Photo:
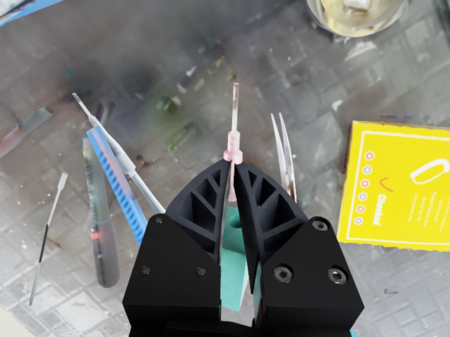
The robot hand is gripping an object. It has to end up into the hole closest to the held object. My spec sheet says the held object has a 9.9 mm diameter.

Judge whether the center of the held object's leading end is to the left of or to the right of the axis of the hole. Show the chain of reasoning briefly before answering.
Leading end at (231, 196), hole at (236, 221)
Gap along the axis ≈ 17.3 mm
Pushed straight in, it lands at (229, 217)
Its miss has a component of 7.5 px left
Scale that way ≈ 1.63 px/mm
Offset = 7.5 / 1.63 = 4.6 mm
Answer: left
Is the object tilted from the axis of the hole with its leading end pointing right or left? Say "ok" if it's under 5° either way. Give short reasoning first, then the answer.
Leading end at (231, 196)
50 mm back along its center line: (234, 115)
If it were straight, that would be at (237, 116)
The difference has a component of 2.7 px left
At about 2.08 px/mm, that's 2.7 / 2.08 = 1.3 mm
Its back end leans asin(1.3 / 50) = 1° that way, so its leading end points right
Answer: ok
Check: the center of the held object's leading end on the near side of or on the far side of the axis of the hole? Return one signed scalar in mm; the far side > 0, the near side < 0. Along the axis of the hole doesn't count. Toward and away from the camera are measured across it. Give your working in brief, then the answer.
Leading end at (231, 196), hole at (236, 221)
Gap along the axis ≈ 17.3 mm
Pushed straight in, it lands at (229, 217)
Its miss has a component of 3.5 px to the far side
Scale that way ≈ 1.16 px/mm
Offset = 3.5 / 1.16 = 3.0 mm
Answer: 3.0
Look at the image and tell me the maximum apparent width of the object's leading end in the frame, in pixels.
17
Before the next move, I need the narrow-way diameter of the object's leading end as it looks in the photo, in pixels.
11
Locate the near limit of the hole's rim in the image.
(236, 228)
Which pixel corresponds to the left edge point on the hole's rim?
(227, 220)
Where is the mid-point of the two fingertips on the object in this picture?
(232, 164)
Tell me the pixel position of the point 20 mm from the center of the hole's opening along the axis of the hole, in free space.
(239, 196)
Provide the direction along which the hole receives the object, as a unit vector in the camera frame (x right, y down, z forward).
[-0.05, 0.83, 0.56]
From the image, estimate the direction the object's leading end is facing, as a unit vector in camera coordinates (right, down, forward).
[-0.02, 0.83, 0.55]
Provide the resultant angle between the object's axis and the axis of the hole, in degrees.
2
